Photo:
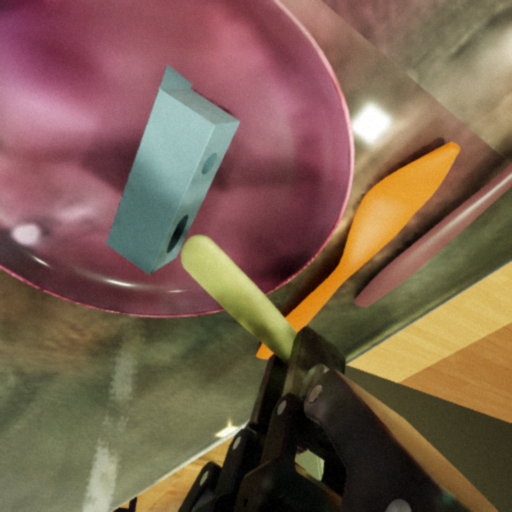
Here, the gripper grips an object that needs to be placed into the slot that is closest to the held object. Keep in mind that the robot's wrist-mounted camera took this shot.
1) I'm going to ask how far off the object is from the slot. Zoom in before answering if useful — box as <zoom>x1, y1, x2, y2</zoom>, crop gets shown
<zoom>130, 150, 380, 400</zoom>
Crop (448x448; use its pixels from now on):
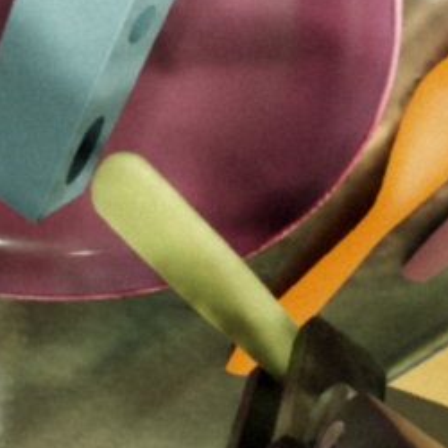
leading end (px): [99, 165]
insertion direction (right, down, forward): [-0.81, -0.57, 0.11]
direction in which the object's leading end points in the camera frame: [-0.70, -0.69, 0.16]
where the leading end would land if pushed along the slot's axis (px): [85, 154]
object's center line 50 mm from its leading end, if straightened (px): [267, 284]

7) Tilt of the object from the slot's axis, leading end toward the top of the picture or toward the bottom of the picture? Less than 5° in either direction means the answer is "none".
up

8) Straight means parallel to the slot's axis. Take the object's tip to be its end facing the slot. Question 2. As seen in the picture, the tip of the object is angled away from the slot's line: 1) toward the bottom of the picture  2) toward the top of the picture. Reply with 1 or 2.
2

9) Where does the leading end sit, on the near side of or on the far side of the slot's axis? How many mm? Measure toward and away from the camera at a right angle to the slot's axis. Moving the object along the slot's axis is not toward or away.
far side, 2 mm
